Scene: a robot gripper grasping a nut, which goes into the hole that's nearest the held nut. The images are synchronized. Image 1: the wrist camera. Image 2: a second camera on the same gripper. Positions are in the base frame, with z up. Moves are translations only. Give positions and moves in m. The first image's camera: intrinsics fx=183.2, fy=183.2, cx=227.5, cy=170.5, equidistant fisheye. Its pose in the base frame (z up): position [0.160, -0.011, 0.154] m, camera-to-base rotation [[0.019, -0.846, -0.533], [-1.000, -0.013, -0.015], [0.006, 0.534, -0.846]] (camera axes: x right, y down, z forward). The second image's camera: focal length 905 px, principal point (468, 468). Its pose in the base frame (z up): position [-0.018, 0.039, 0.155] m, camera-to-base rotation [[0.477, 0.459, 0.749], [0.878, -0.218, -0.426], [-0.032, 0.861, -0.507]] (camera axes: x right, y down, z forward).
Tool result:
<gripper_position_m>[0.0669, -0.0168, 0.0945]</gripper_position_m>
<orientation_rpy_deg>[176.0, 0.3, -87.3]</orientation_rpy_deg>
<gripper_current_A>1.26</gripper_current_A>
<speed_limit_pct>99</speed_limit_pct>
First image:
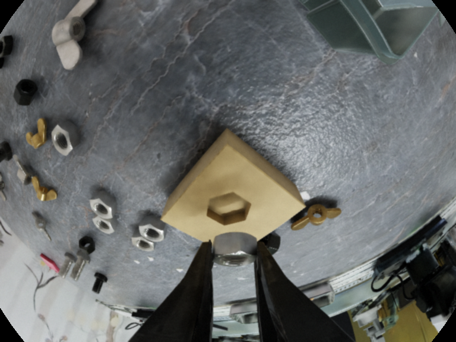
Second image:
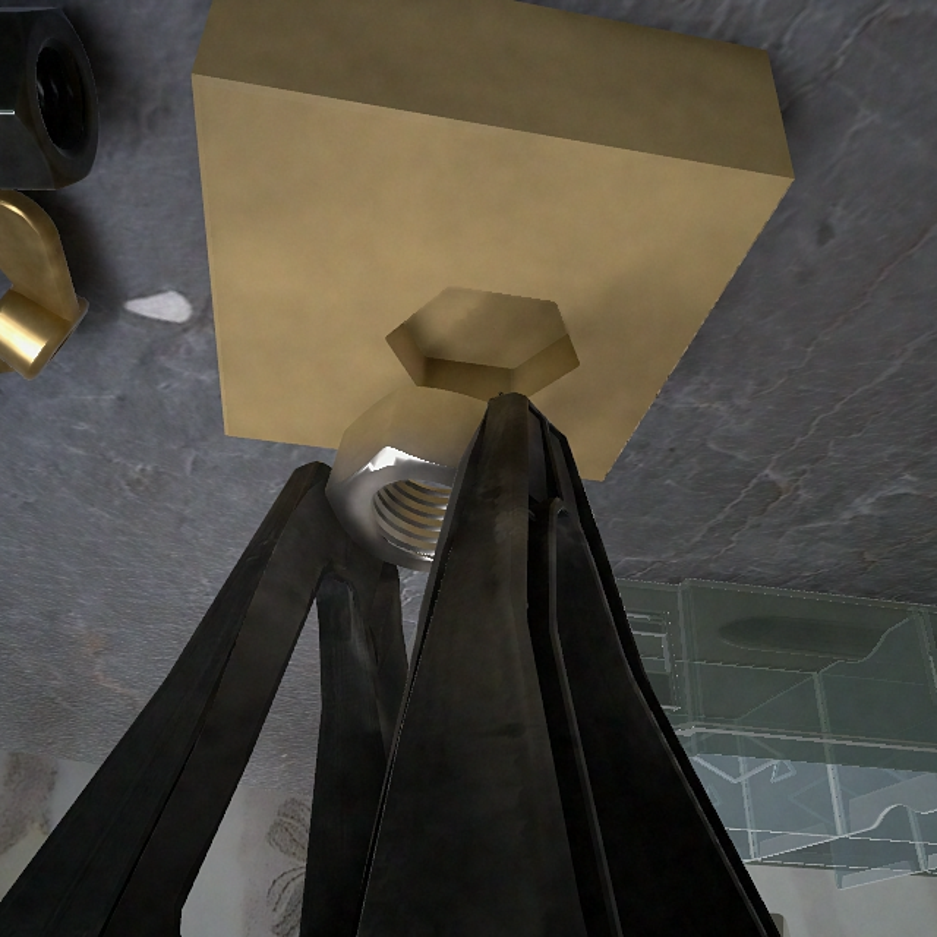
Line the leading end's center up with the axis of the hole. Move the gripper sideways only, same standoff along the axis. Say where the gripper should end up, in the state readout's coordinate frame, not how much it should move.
[0.0725, -0.0136, 0.0945]
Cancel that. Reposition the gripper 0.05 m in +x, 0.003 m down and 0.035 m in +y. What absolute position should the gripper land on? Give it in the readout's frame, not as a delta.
[0.1169, 0.0182, 0.0915]
